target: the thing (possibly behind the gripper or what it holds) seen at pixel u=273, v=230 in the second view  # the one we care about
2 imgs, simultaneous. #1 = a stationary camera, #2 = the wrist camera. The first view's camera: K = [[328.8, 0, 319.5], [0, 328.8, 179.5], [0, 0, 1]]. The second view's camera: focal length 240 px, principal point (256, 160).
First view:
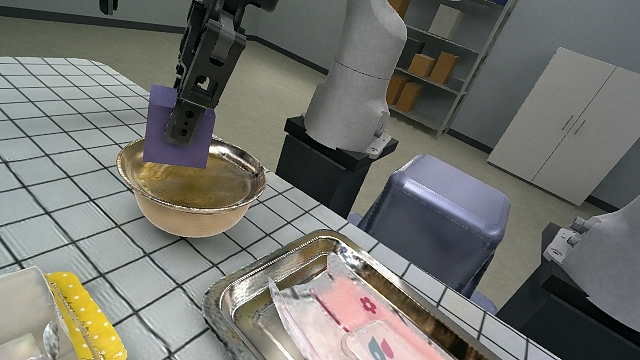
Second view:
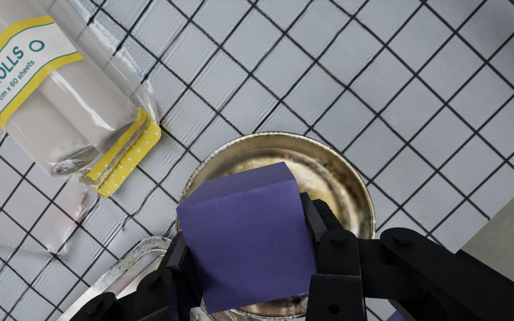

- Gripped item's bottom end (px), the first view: (175, 152)
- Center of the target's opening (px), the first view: (198, 166)
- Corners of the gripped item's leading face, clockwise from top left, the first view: (145, 135), (201, 143), (205, 169), (142, 161)
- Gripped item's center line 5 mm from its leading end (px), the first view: (175, 147)
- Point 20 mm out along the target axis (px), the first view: (201, 148)
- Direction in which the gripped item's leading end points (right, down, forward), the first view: [-0.33, 0.85, 0.42]
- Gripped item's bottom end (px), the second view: (253, 209)
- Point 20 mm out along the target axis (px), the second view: (273, 243)
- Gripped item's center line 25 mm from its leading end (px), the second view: (252, 225)
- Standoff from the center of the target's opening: 18 mm
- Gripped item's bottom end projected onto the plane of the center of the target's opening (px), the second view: (255, 201)
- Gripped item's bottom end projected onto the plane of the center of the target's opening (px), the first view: (173, 167)
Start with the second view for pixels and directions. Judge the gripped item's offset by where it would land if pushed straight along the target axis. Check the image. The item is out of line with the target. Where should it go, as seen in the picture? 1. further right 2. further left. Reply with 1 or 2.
1
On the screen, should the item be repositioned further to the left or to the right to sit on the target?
It should be repositioned further to the right.
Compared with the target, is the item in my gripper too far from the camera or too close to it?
It's too close to the camera.
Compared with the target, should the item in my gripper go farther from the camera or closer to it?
It should go farther from the camera.
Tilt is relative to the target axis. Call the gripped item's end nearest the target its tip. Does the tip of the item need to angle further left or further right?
Further right
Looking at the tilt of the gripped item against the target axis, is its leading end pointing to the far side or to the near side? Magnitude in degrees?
1 degree to the near side
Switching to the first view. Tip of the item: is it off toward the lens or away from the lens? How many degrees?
Toward the lens, 3°
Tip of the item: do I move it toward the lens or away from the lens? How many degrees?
Away from the lens, 3°
